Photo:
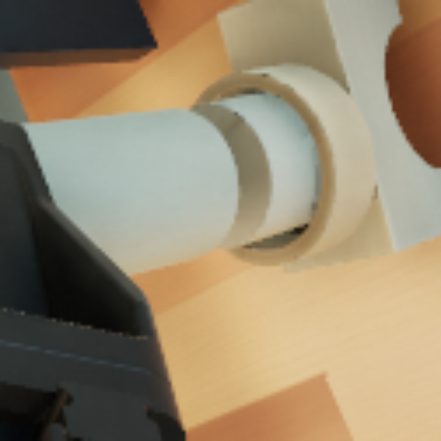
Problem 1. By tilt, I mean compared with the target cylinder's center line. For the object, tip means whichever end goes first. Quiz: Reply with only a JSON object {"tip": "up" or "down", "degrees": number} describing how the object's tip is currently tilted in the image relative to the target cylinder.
{"tip": "down", "degrees": 3}
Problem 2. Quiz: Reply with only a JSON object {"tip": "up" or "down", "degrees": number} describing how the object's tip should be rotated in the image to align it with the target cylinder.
{"tip": "up", "degrees": 3}
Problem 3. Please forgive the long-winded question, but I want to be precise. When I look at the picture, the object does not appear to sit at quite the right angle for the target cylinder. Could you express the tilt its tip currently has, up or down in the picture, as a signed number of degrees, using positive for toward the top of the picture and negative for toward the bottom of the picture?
-3°
